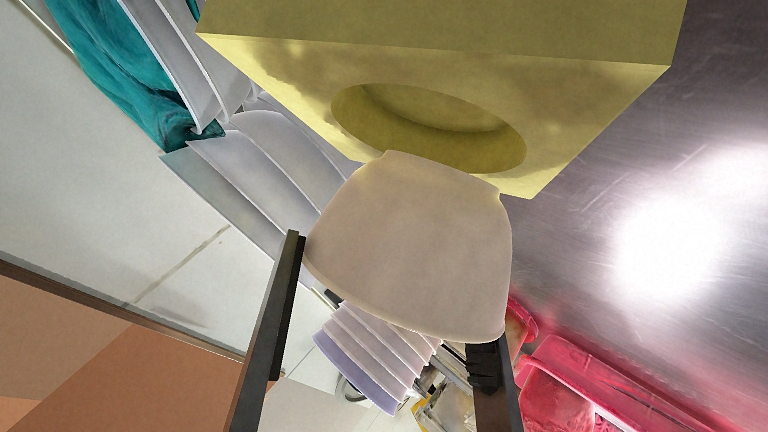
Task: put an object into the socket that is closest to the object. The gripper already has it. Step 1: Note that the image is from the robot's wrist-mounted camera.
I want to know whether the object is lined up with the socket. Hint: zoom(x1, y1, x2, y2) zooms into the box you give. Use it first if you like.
zoom(210, 0, 630, 420)
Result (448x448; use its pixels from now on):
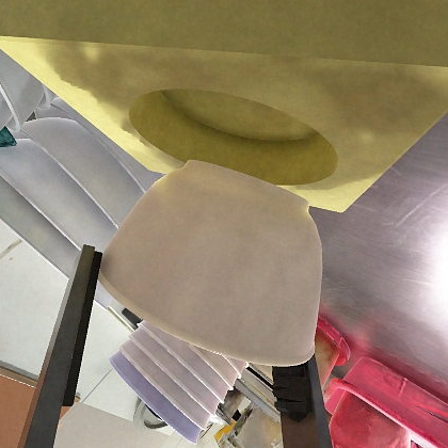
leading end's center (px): [246, 182]
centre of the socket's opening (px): [227, 149]
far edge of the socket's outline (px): [223, 176]
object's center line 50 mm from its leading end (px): [202, 295]
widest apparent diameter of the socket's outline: 216 px
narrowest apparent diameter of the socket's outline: 81 px
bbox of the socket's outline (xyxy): [128, 88, 338, 185]
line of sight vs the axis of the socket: 70 degrees
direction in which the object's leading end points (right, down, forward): [0.34, -0.93, -0.12]
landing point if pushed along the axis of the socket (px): [253, 159]

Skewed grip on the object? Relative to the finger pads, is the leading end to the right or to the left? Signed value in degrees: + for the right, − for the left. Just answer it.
1

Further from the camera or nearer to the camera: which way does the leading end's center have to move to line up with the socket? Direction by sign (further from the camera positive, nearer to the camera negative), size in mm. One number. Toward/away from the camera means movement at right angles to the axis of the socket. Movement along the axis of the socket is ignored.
-3.7

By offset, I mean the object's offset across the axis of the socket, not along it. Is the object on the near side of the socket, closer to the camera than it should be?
No

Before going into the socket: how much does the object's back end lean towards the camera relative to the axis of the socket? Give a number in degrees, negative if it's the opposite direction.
-10

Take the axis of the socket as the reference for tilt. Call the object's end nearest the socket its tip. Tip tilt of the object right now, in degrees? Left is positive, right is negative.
-4°

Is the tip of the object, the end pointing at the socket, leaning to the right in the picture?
Yes
